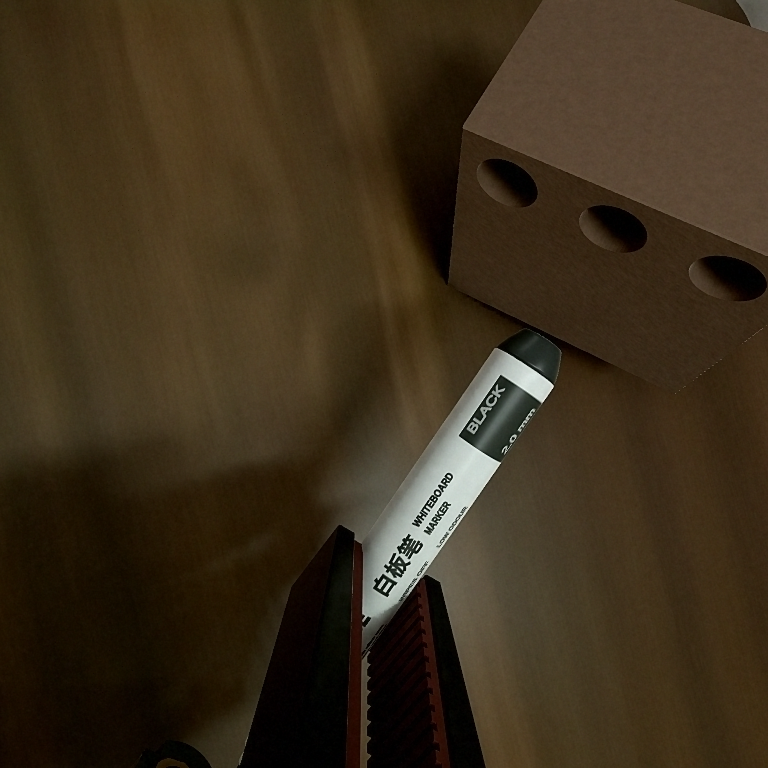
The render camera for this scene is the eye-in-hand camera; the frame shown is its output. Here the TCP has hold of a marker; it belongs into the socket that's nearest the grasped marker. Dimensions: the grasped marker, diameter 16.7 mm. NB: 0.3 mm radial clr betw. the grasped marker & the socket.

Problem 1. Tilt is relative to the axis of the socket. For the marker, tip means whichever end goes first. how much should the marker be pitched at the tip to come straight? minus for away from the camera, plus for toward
-18°

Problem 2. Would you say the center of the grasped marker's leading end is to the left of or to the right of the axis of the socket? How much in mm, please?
left, 2 mm
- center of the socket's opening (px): (612, 229)
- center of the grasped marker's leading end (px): (543, 339)
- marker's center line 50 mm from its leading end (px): (425, 509)
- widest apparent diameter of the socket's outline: 71 px
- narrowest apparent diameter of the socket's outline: 43 px
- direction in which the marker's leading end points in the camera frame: [0.55, -0.83, -0.08]
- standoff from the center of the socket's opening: 35 mm
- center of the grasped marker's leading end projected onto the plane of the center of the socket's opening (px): (603, 225)
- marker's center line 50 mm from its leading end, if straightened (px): (444, 526)
